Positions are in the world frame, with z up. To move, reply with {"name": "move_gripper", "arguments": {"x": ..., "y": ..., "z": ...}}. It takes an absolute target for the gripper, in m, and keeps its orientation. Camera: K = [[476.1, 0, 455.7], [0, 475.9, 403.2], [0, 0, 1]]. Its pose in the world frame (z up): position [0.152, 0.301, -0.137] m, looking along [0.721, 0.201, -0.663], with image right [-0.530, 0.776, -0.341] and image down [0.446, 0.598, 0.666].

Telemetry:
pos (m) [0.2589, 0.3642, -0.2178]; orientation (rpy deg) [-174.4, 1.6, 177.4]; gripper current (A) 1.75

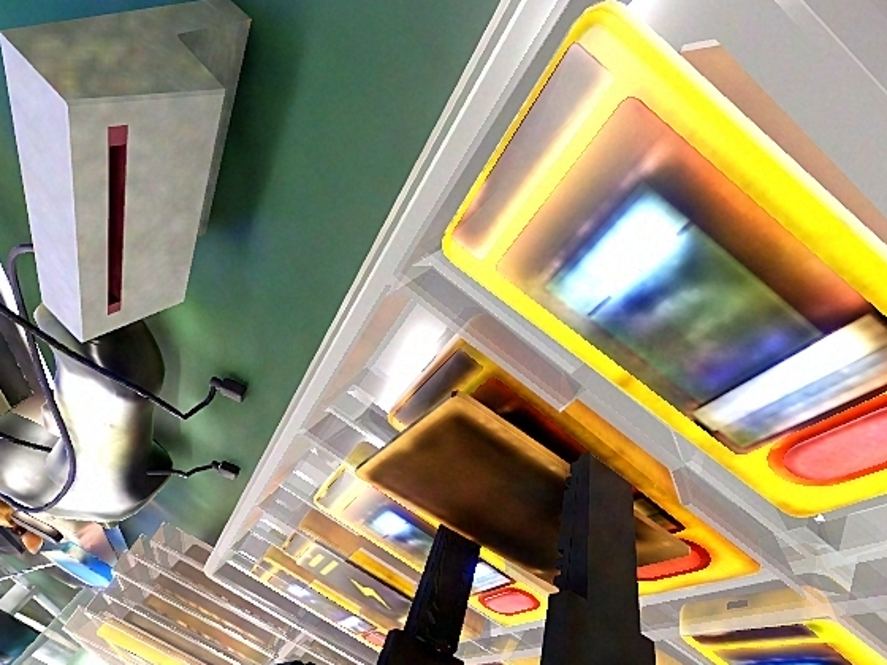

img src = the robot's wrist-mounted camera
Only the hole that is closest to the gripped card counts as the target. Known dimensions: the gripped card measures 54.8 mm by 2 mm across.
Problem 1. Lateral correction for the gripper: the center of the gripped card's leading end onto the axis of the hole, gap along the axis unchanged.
{"name": "move_gripper", "arguments": {"x": 0.2696, "y": 0.3612, "z": -0.2046}}
